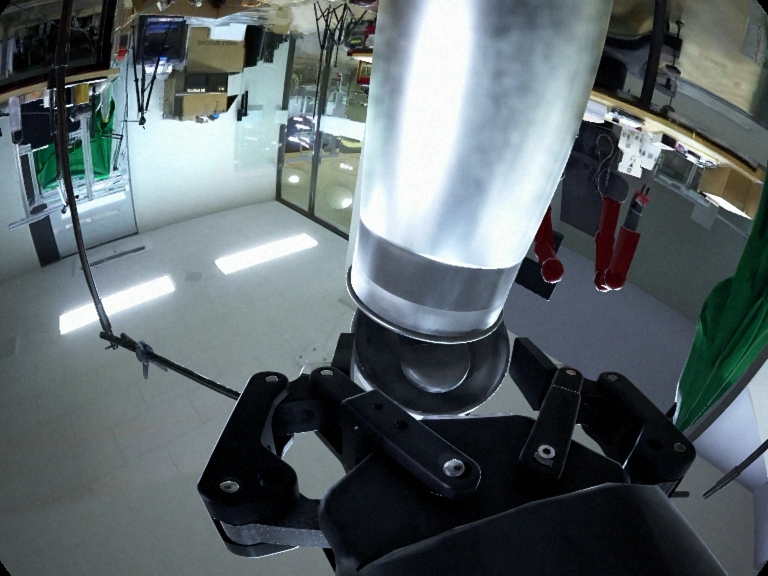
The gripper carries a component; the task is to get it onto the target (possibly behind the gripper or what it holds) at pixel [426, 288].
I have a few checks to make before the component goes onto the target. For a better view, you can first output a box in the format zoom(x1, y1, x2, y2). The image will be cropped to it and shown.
zoom(260, 140, 570, 450)
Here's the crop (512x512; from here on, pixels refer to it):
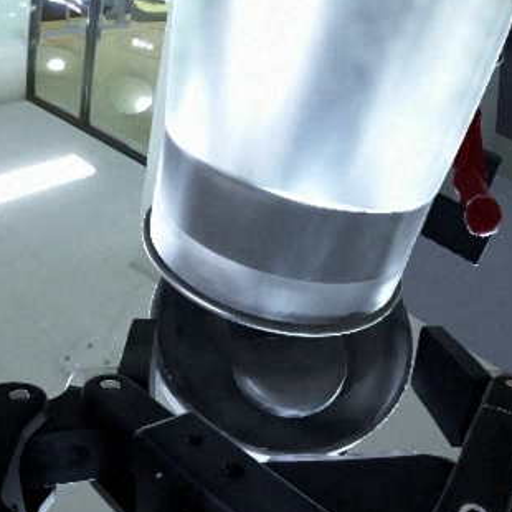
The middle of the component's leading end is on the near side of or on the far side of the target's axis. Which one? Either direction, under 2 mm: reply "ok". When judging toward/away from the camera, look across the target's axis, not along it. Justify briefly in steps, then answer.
Leading end at (287, 322), target at (275, 245)
Gap along the axis ≈ 19.2 mm
Pushed straight on, it lands at (304, 273)
Its miss has a component of 18.6 px to the near side
Scale that way ≈ 1.76 px/mm
Offset = 18.6 / 1.76 = 10.6 mm
Final answer: near side
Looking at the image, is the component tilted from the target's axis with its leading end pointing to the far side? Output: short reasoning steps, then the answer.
Leading end at (287, 322)
20 mm back along its center line: (275, 348)
If it were straight, that would be at (272, 365)
The difference has a component of 14.6 px to the far side
At about 1.97 px/mm, that's 14.6 / 1.97 = 7.4 mm
Its tail end leans asin(7.4 / 20) = 22° that way, so its leading end points to the near side
Final answer: no
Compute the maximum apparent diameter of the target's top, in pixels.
266 px
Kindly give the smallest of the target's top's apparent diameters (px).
143 px
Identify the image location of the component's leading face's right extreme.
(413, 363)
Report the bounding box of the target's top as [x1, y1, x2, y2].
[142, 181, 400, 338]
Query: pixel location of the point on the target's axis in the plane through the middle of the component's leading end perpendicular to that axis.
(261, 293)
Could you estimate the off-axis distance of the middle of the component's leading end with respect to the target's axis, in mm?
15.2 mm
